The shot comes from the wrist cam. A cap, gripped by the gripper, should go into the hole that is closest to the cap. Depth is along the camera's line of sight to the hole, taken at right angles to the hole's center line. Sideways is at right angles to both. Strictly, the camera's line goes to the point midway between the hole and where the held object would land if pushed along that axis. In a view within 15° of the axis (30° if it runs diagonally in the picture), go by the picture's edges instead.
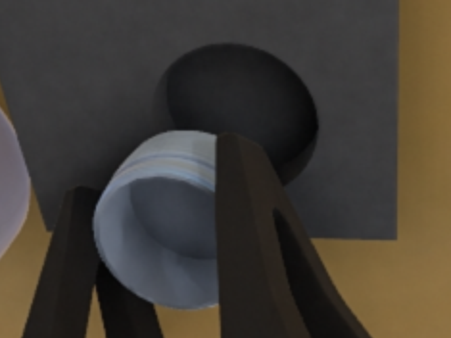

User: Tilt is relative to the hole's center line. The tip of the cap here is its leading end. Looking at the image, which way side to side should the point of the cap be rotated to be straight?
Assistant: Left
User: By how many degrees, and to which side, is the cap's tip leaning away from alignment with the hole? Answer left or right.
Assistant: 3 degrees, right
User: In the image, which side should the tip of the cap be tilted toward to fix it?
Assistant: Left
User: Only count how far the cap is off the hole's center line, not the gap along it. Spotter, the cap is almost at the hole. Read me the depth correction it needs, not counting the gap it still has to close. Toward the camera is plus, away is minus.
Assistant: +18.2 mm
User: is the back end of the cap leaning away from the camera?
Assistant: no
